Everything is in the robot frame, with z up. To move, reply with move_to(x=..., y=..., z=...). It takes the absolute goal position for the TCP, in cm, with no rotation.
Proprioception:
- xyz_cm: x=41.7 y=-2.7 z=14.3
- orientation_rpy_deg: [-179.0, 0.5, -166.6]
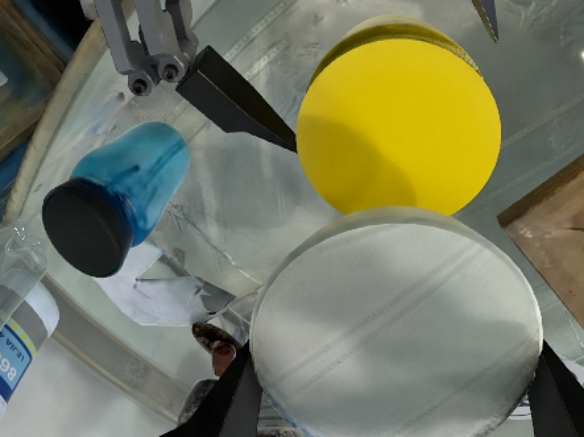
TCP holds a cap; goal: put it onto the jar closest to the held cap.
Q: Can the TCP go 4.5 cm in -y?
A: move_to(x=41.7, y=-7.2, z=14.3)
